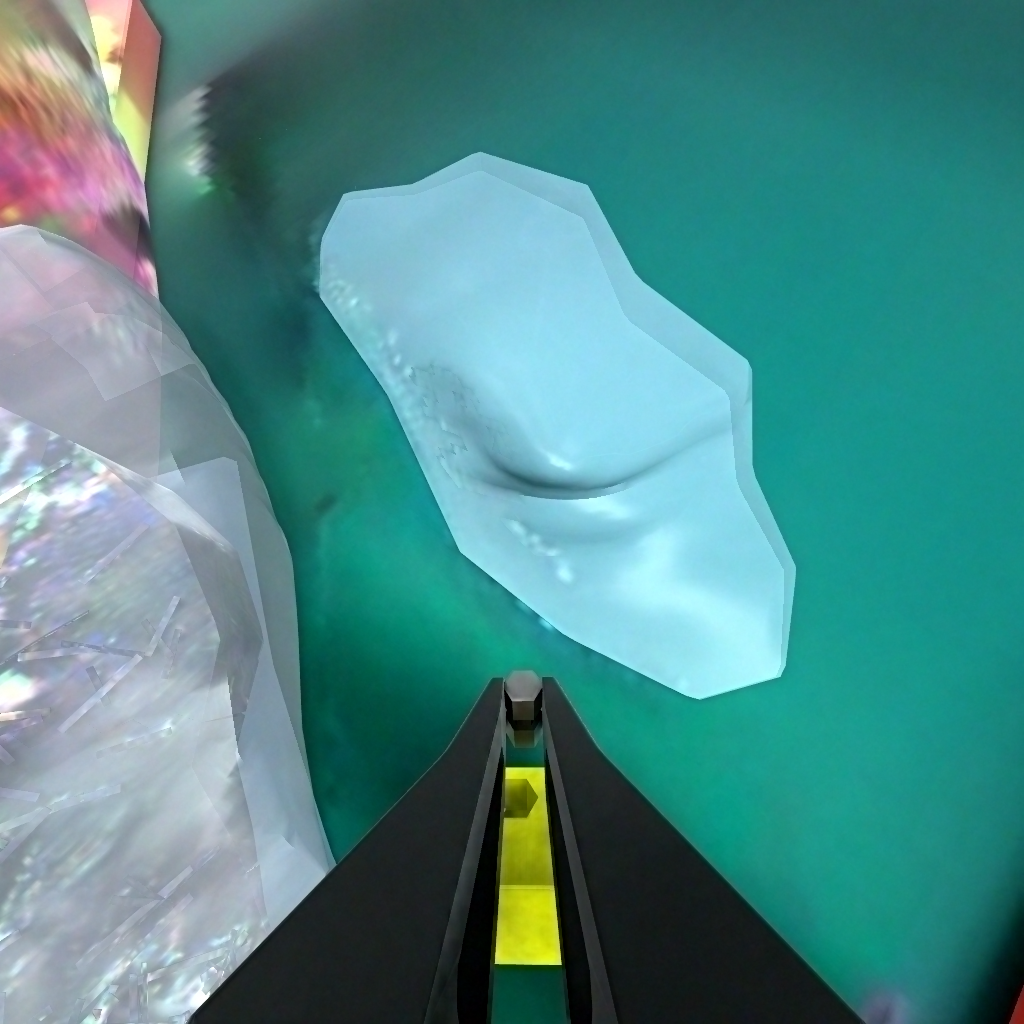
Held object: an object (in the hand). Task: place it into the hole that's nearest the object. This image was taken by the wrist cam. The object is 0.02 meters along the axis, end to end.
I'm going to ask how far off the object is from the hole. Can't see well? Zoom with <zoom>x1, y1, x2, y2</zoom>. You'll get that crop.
<zoom>380, 590, 640, 850</zoom>
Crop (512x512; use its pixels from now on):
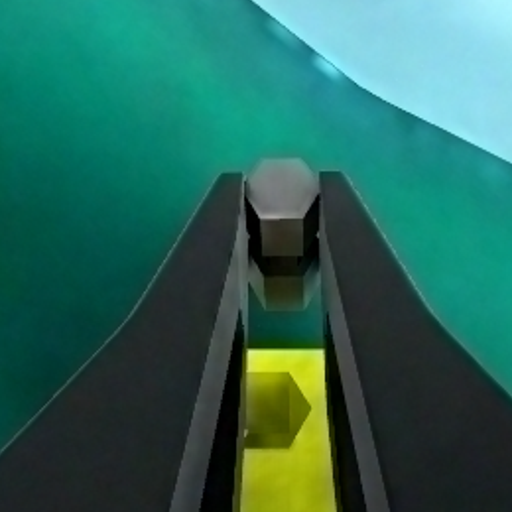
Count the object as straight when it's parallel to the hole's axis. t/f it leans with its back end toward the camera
true
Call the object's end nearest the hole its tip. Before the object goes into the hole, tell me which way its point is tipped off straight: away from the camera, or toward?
Away
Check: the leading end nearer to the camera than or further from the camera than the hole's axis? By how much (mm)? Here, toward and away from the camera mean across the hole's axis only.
1 mm nearer
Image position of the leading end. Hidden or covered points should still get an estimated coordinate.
(284, 281)
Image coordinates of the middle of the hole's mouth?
(265, 408)
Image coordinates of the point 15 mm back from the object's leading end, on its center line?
(282, 209)
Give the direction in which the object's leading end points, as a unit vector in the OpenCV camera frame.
[0.04, 0.86, 0.51]
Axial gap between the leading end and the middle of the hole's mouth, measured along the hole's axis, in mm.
22 mm
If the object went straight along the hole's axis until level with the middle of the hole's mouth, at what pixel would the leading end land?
(288, 410)
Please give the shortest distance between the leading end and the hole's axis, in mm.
3
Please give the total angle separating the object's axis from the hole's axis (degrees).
15
